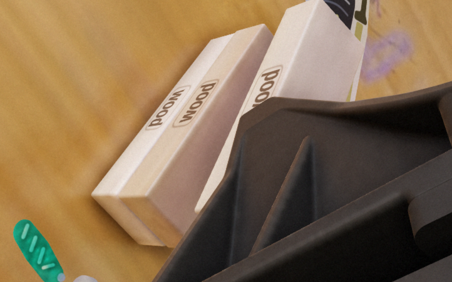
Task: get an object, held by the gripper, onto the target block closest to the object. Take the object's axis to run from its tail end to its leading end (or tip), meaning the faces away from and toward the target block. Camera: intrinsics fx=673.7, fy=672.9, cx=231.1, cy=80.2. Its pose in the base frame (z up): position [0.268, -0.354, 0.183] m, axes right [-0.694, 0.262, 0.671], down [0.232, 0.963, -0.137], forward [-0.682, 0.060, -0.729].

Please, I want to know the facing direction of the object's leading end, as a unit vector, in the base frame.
[0.01, 0.06, -1.00]

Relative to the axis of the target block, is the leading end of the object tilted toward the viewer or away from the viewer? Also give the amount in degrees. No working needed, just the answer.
0 degrees

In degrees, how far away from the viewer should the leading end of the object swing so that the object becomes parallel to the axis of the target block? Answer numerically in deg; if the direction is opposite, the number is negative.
0

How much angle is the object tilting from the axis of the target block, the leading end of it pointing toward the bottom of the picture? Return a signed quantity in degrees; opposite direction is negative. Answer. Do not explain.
4

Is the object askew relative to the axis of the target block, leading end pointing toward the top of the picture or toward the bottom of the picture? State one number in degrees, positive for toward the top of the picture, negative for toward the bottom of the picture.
-4

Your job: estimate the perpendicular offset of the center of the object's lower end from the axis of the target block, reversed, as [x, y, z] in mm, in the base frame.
[-0.1, -0.4, 0.0]

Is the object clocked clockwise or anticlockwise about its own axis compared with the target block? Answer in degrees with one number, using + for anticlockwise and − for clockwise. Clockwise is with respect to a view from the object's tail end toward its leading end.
7

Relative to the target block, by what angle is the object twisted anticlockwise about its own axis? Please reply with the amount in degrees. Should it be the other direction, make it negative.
7

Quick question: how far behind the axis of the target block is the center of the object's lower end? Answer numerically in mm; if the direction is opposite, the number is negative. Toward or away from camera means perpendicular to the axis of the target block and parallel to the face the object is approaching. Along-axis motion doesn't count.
-0.1

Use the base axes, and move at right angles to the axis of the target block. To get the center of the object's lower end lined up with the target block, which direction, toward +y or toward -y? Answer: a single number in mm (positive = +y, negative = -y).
-0.4
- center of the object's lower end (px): (270, 124)
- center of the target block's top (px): (233, 127)
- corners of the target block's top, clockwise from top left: (264, 20), (304, 74), (198, 252), (143, 196)
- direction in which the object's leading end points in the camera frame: [-0.66, 0.20, 0.72]
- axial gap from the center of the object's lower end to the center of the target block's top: 16.2 mm
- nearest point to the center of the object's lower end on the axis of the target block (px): (270, 123)
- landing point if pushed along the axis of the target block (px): (233, 129)
